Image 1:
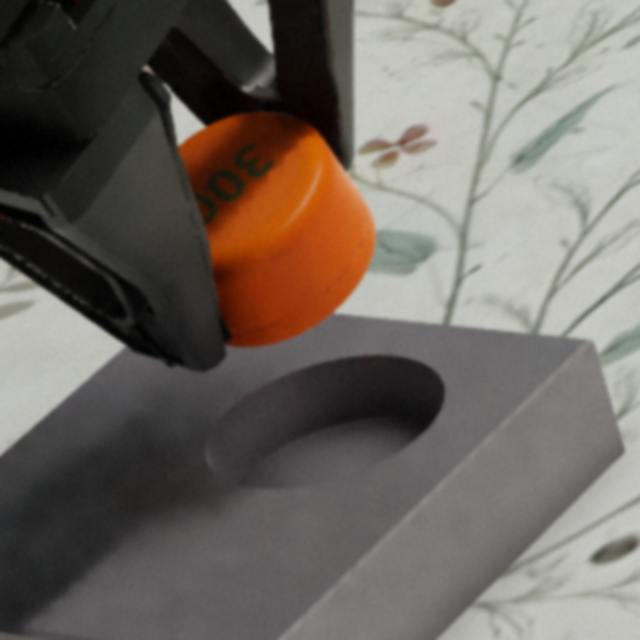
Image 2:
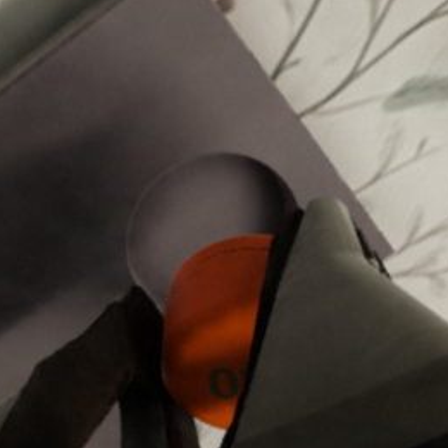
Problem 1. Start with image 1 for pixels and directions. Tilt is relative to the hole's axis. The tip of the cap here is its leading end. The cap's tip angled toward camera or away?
away
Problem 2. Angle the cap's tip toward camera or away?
toward
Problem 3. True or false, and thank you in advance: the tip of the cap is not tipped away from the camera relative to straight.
False
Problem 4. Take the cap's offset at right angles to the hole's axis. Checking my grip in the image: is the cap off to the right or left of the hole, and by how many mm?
Right, 0.6 mm
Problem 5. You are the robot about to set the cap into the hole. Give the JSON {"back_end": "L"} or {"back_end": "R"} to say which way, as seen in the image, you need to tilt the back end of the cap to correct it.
{"back_end": "R"}
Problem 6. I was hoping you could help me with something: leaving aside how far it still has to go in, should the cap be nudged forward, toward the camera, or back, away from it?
back
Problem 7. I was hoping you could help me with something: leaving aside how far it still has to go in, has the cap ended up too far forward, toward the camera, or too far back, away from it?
forward
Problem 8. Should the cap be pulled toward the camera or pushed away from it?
pushed
